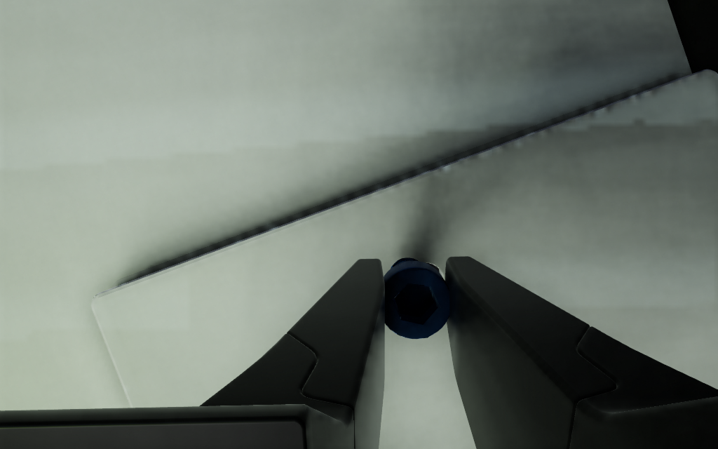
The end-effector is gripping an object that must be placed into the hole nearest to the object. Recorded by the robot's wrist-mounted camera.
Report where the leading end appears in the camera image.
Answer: [407, 275]
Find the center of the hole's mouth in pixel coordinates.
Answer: [424, 282]
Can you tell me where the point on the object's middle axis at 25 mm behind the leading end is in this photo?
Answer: [414, 299]
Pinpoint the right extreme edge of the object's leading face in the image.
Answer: [426, 275]
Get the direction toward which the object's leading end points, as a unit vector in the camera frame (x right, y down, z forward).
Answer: [0.03, -0.09, 1.00]
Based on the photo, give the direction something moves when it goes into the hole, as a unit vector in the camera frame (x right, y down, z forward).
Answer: [0.05, -0.07, 1.00]
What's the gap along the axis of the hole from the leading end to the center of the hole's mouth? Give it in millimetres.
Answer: Unclear when looking along the axis: probably 0 to 12 mm. A side view would help.
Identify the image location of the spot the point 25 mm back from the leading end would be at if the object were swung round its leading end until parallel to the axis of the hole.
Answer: [411, 297]
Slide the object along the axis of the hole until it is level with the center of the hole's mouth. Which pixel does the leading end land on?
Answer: [406, 272]
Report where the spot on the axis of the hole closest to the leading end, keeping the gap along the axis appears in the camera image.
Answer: [425, 286]
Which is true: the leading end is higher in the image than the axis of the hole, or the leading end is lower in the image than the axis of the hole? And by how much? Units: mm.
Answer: higher, 2.2 mm
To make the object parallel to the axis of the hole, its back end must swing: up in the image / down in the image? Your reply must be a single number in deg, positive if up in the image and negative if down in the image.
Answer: 1
